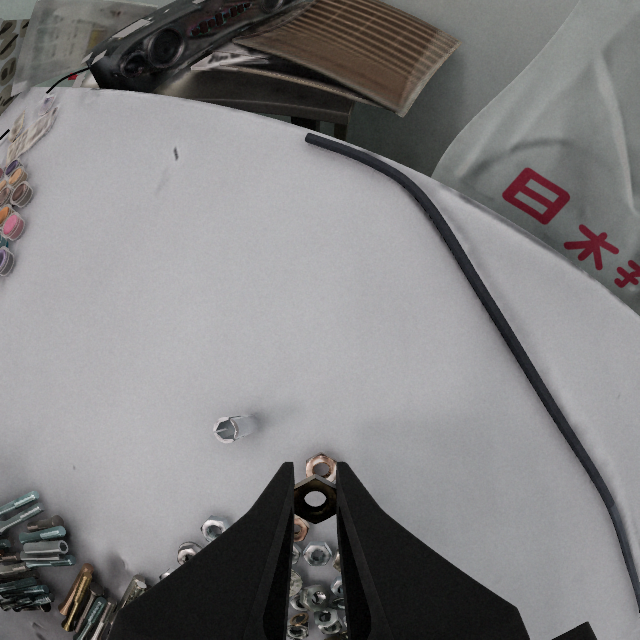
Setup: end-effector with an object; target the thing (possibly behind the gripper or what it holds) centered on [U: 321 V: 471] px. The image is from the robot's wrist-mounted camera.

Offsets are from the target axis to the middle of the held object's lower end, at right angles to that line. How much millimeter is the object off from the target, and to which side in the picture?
3.4 mm to the left

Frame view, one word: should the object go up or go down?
down

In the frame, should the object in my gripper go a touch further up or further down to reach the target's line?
down
